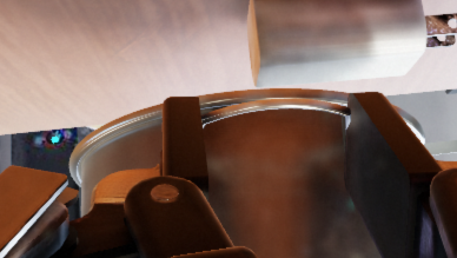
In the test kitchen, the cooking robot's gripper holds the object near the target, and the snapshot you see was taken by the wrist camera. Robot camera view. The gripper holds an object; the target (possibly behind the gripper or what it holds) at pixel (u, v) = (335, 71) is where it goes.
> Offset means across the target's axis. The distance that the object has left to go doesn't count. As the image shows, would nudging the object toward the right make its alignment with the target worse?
No
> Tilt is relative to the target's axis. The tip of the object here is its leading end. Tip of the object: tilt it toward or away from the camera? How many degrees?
Toward, 9°
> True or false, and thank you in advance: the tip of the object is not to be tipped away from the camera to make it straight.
True
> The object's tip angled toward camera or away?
away
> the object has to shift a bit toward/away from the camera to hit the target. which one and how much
away, 13.8 mm
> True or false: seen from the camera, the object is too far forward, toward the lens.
True
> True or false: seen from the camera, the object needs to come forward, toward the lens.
False
